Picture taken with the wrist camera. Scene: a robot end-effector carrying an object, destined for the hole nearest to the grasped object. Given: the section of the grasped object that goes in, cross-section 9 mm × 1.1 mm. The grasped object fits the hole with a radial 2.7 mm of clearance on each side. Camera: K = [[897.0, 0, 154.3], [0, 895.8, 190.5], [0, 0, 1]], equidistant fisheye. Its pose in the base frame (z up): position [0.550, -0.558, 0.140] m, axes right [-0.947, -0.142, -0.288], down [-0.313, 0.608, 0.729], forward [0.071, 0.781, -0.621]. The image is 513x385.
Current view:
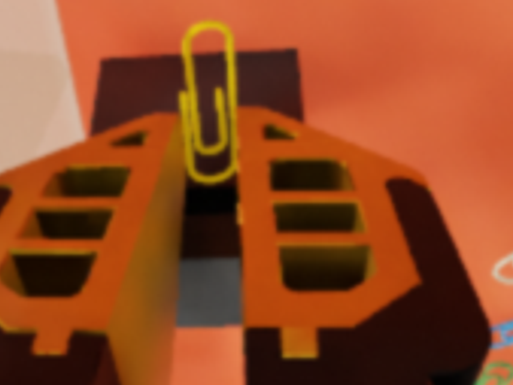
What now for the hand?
Turn the object 12.1° clockwise, as seen from its tail end. Then guide it straight in.

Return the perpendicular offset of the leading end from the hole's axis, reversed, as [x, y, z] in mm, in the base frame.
[-0.1, 0.0, 0.8]

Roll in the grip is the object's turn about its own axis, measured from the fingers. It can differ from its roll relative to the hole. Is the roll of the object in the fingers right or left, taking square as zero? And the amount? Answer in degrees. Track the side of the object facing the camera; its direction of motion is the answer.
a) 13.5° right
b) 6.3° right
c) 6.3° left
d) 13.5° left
a

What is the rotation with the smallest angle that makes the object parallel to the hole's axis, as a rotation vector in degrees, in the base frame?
[1, 0, 1]

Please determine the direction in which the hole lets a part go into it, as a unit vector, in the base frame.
[-0.27, 0.96, 0.00]
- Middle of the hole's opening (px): (215, 200)
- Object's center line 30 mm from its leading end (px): (202, 48)
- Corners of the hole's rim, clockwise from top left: (176, 188), (256, 185), (257, 212), (174, 215)
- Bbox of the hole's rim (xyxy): [174, 185, 257, 215]
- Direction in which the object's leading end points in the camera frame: [0.11, 0.66, 0.75]
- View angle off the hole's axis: 41.7°
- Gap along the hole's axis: 4 mm
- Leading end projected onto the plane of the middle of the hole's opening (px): (216, 196)
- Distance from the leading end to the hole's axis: 1 mm
